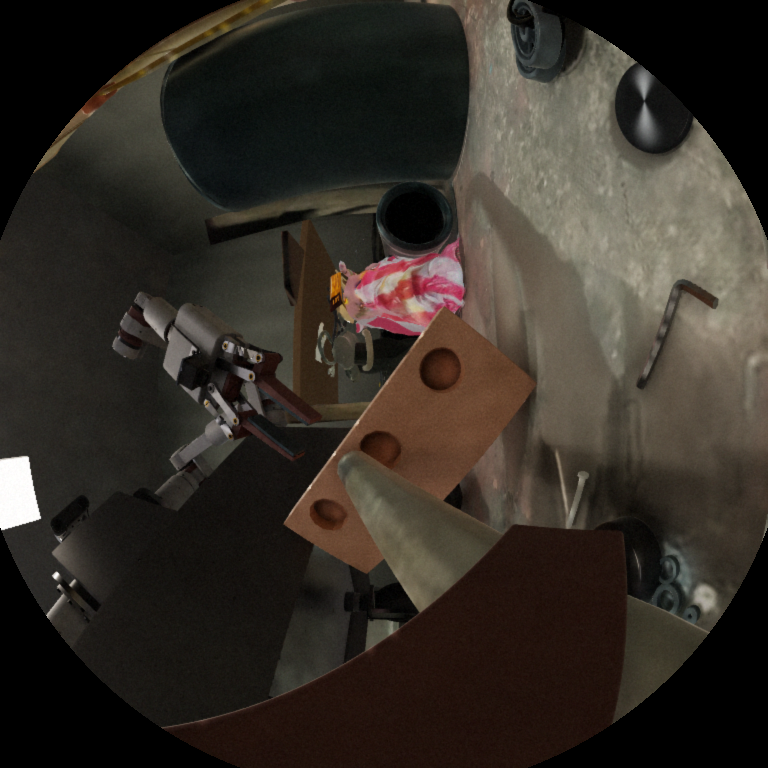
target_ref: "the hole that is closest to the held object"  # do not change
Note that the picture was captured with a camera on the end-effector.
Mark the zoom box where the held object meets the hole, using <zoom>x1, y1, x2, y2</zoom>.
<zoom>290, 410, 460, 580</zoom>
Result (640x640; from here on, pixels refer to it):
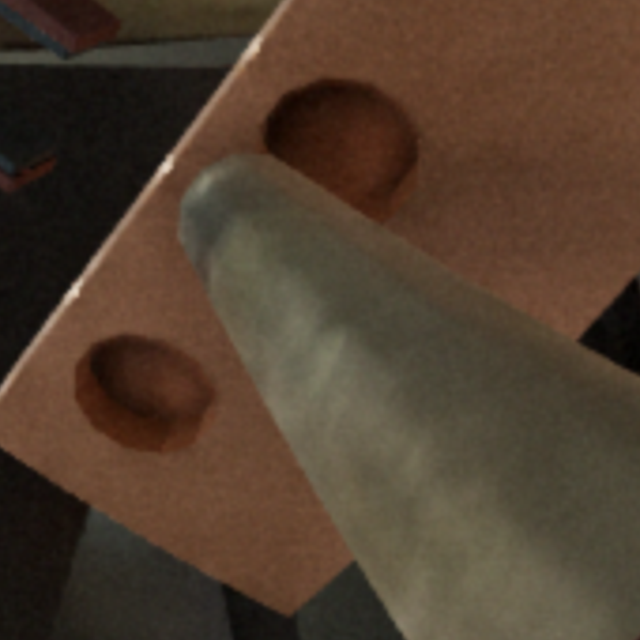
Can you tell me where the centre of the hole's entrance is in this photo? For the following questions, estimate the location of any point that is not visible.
(338, 157)
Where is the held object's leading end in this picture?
(246, 219)
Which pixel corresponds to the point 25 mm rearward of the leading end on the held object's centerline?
(271, 250)
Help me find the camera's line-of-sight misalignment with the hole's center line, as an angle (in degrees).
22.3
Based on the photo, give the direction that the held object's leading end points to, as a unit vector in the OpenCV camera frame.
[-0.27, 0.06, 0.96]
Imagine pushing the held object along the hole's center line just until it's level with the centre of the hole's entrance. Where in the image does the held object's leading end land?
(252, 201)
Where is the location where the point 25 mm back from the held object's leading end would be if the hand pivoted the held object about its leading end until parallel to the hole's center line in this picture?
(225, 278)
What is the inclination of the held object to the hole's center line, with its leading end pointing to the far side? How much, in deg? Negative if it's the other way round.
+16.6
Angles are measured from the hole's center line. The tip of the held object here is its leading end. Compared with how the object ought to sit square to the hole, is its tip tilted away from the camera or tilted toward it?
Away from the camera
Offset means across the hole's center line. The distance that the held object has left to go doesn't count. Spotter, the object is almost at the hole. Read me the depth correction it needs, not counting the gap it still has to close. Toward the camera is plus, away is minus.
+14.5 mm
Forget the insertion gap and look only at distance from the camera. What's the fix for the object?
Move it toward the camera.
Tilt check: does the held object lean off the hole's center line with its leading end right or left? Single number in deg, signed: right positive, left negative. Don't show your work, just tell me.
-15.0
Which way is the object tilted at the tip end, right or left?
Left
